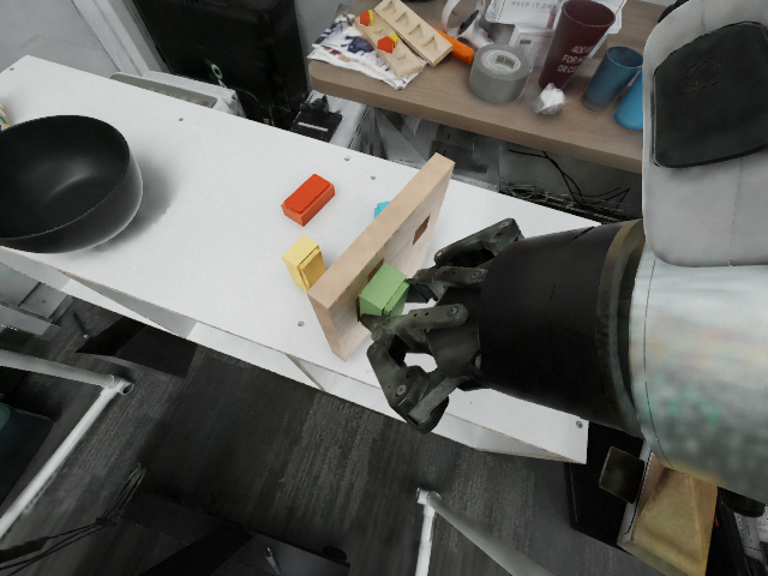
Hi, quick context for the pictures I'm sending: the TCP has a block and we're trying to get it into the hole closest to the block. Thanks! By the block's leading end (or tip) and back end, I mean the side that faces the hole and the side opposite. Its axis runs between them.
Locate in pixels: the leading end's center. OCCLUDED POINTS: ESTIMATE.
(371, 296)
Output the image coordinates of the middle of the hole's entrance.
(369, 292)
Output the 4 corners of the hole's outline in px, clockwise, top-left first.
(383, 256), (380, 294), (357, 322), (354, 291)
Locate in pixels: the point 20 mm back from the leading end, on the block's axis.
(392, 309)
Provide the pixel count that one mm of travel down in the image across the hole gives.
1.3
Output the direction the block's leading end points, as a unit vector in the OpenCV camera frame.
[-0.83, -0.52, 0.21]
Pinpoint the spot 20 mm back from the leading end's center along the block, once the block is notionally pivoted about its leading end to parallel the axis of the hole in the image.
(392, 310)
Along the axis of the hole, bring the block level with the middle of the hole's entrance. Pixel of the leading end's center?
(370, 295)
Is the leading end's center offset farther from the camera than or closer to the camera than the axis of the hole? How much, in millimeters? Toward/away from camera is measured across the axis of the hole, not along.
Can't tell exactly from this view: probably between 4.0 mm farther and 20.0 mm farther. A closer look or another angle would help.
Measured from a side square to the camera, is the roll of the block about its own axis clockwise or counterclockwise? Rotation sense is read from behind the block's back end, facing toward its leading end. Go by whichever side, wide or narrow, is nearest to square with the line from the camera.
Clockwise
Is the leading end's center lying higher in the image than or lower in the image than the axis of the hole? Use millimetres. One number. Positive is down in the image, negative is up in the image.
1.1
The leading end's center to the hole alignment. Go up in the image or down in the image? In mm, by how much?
Up, 1.1 mm
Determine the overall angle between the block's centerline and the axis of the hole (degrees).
1.8 deg
